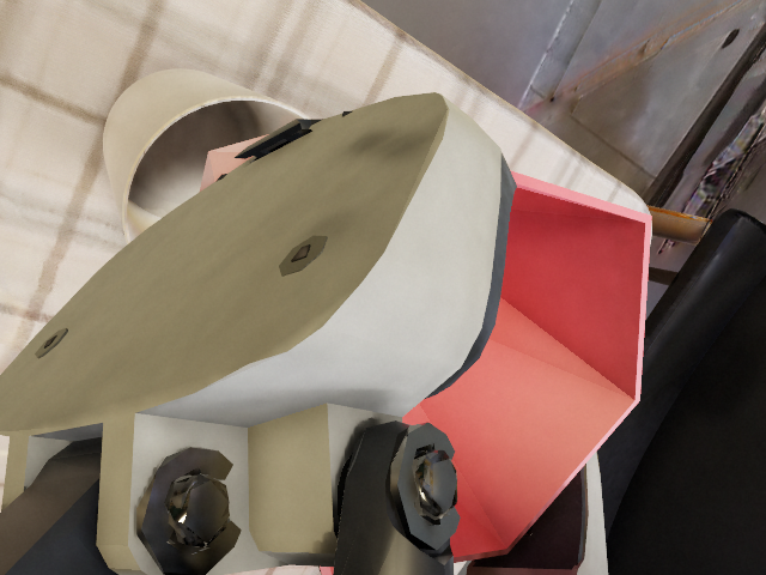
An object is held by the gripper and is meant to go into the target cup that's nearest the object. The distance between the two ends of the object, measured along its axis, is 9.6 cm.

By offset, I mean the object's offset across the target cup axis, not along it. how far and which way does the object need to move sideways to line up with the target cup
3.2 mm left

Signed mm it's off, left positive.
-3.2 mm

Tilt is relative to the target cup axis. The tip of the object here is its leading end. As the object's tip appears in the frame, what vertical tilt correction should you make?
Tip tilted up

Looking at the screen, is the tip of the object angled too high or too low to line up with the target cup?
Too low

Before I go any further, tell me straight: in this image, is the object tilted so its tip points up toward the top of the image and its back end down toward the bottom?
No

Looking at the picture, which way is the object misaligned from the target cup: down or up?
Up

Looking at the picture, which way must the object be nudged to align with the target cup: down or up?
Down

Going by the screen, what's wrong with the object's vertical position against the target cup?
It's high
